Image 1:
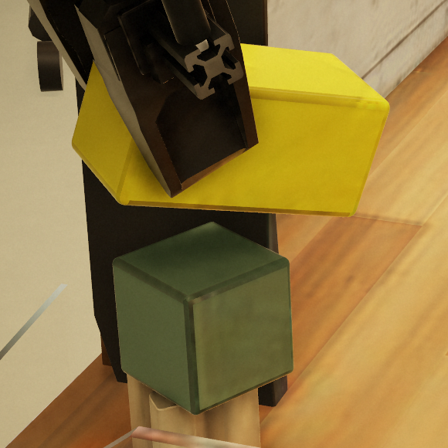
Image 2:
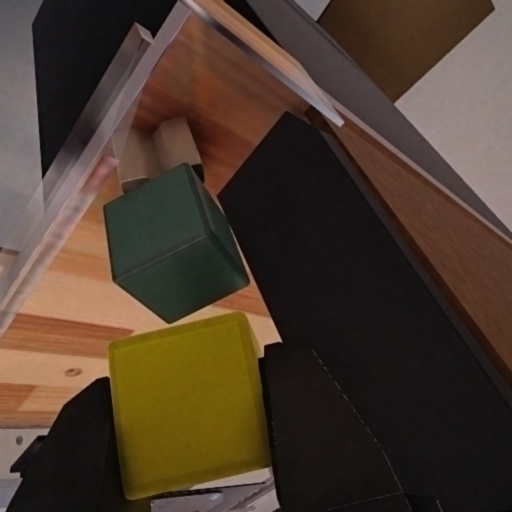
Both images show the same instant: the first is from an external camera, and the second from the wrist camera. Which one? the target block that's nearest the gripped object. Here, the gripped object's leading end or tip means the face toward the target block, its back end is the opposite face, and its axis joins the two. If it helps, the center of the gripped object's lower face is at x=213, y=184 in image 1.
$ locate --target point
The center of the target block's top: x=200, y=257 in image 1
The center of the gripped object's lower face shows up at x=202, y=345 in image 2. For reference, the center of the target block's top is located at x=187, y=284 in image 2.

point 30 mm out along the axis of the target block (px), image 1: x=192, y=134
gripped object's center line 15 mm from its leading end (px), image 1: x=232, y=123
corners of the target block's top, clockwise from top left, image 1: x=108, y=257, x=212, y=218, x=292, y=257, x=186, y=300
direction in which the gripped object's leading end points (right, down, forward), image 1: [-0.29, 0.88, 0.38]
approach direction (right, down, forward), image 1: [0.03, 0.90, 0.43]
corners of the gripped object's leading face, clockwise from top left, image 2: x=103, y=340, x=244, y=306, x=262, y=349, x=176, y=369
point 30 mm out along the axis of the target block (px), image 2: x=214, y=383
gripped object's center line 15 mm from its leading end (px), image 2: x=212, y=405
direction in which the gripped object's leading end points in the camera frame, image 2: [-0.22, -0.91, 0.34]
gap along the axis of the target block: 17 mm
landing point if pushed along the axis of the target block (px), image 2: x=188, y=293
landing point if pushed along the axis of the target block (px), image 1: x=218, y=254

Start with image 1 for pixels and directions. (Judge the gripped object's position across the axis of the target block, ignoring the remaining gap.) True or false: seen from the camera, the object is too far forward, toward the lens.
False

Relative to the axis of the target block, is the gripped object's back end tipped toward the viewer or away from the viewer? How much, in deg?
away, 1°

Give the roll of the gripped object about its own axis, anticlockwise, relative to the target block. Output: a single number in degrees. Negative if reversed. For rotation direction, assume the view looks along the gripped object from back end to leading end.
-12

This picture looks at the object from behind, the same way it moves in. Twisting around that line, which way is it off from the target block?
Clockwise.

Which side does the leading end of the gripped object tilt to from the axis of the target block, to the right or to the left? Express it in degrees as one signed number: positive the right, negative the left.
-19

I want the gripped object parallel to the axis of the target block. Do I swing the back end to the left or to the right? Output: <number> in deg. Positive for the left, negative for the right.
19
